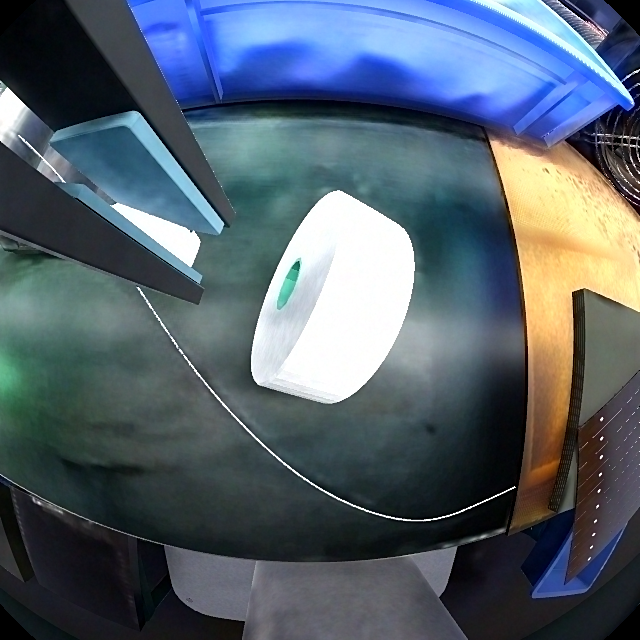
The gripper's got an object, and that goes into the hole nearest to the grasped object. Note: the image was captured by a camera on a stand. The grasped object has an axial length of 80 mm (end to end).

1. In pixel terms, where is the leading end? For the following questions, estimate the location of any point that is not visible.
[194, 255]

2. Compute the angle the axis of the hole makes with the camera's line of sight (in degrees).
77

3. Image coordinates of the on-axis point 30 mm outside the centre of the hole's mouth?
[188, 242]

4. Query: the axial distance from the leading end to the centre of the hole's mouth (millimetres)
26.9

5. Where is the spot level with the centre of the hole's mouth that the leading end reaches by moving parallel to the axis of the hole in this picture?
[286, 292]

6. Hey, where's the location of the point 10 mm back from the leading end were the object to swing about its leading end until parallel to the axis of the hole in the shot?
[160, 242]

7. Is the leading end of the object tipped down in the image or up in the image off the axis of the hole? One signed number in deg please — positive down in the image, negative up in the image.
-1

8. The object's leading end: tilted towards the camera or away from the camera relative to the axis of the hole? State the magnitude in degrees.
1 degree towards

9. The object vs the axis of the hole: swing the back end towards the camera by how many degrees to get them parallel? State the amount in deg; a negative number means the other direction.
1
